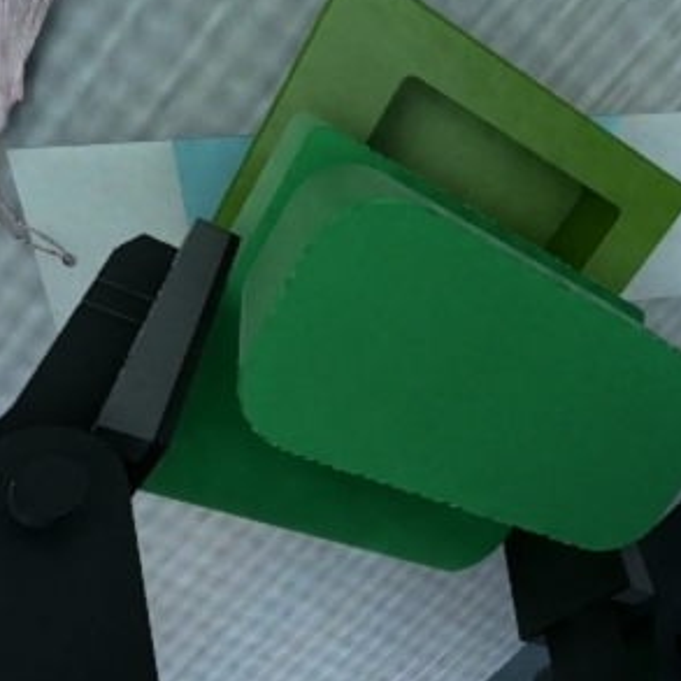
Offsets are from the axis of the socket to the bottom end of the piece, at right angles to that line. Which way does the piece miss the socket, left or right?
left
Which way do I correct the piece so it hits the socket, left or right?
right
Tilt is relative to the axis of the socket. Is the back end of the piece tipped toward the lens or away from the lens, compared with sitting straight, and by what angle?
Toward the lens, 2°
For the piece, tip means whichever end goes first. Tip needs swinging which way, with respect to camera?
Toward the camera.
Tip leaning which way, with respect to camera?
Away from the camera.
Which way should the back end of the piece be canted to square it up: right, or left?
It should be canted left.
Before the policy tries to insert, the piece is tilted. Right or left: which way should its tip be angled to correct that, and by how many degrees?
Right, 8 degrees
